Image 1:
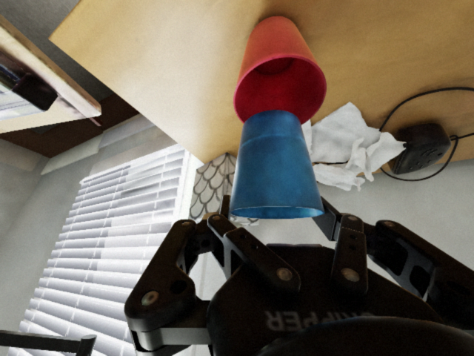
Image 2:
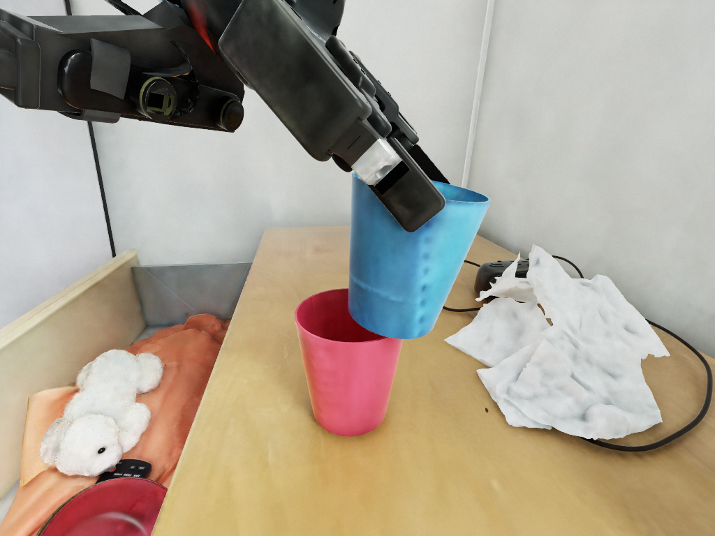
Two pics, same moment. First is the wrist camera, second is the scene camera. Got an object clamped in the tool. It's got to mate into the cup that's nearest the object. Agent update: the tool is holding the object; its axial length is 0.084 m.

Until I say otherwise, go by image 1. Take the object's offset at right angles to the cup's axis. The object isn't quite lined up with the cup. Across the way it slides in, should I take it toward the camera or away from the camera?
toward

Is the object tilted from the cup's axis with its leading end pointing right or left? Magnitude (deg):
right, 1°

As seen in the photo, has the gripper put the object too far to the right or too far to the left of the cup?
It has put it too far to the left.

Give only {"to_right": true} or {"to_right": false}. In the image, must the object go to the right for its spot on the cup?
{"to_right": true}

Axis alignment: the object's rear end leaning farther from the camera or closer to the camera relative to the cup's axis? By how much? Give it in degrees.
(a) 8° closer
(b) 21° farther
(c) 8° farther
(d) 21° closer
c

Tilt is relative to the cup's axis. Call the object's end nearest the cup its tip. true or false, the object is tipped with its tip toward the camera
true
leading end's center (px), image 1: x=270, y=129
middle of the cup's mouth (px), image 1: x=277, y=102
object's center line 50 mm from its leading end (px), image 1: x=272, y=176
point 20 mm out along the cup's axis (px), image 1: x=279, y=120
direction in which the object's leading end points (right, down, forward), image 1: [0.03, -0.95, 0.33]
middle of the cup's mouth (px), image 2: x=351, y=311
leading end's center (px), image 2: x=390, y=313
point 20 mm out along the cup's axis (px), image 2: x=351, y=284
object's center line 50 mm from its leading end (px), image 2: x=407, y=241
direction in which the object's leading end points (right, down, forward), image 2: [-0.16, 0.91, 0.38]
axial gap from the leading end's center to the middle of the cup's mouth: 0.42 cm
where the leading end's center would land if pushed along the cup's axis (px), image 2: x=390, y=319
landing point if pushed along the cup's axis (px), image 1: x=270, y=125
